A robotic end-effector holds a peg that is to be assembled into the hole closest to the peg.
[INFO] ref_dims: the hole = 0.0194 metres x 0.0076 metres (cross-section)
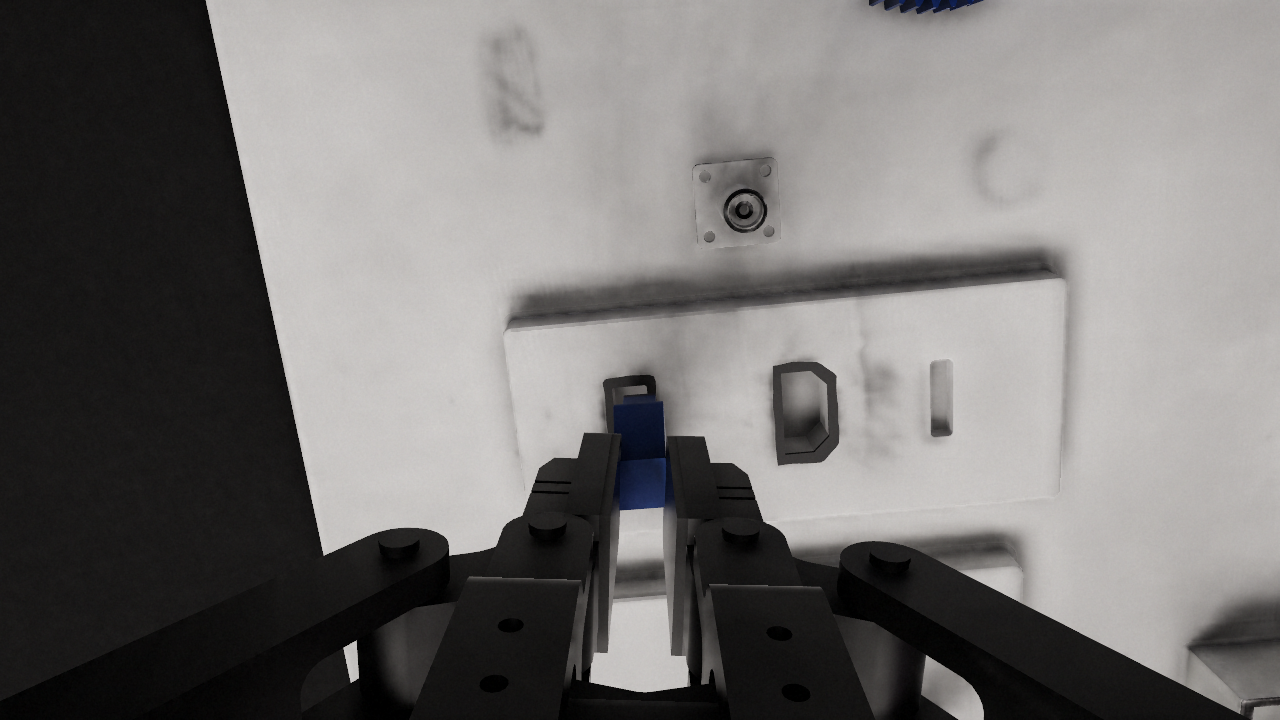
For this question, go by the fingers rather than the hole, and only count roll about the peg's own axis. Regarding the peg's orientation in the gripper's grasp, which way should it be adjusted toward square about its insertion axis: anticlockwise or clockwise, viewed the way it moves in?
Clockwise
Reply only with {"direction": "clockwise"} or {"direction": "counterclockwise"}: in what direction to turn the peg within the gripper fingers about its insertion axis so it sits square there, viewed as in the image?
{"direction": "clockwise"}
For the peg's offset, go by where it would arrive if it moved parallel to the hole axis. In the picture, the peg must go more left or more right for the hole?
More left
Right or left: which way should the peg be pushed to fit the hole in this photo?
It should be pushed to the left.
